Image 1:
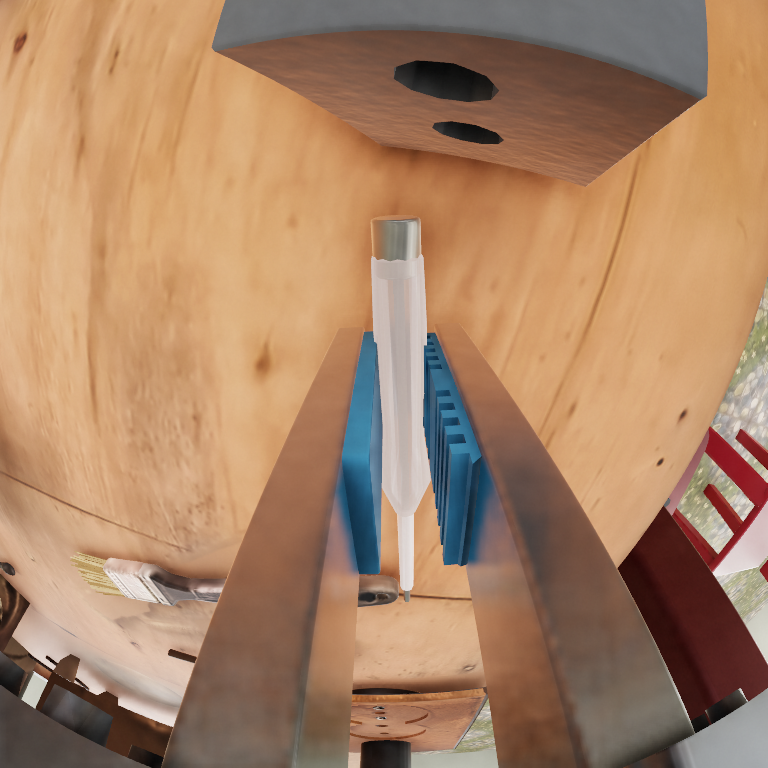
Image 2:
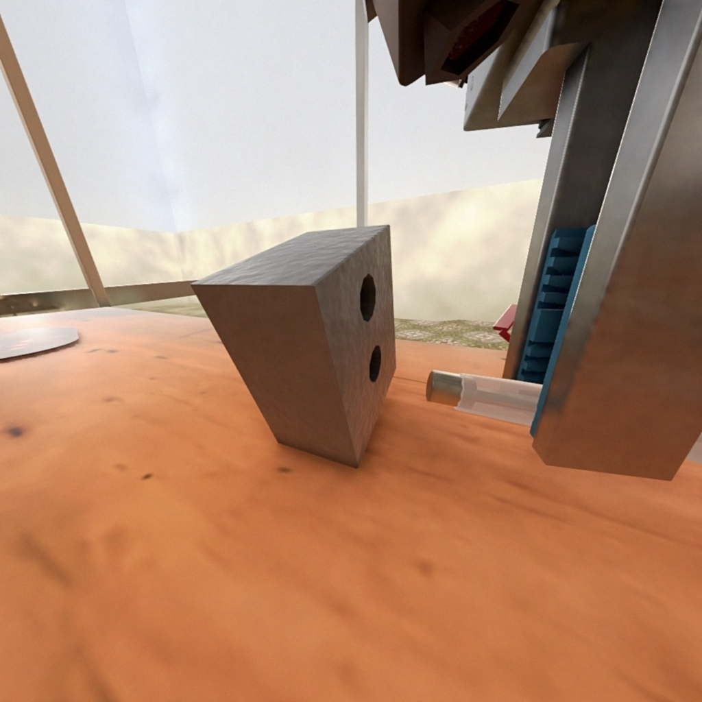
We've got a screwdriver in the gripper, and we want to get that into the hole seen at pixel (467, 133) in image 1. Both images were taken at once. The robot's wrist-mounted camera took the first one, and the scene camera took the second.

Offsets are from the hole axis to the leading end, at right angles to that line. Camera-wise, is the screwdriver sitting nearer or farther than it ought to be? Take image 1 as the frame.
nearer
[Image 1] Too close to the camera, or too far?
Too close.
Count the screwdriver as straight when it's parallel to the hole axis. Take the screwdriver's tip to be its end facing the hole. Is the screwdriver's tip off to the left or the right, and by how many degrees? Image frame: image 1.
The left, 12°
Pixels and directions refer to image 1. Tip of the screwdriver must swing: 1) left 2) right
2
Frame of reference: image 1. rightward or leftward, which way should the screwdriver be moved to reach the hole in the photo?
rightward
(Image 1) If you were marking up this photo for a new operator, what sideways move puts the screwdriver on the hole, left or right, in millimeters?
Right, 9.9 mm
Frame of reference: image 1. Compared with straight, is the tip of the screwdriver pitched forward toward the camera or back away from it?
The tip is pitched forward toward the camera.
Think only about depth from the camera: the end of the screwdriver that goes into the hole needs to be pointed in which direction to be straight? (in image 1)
Away from the camera
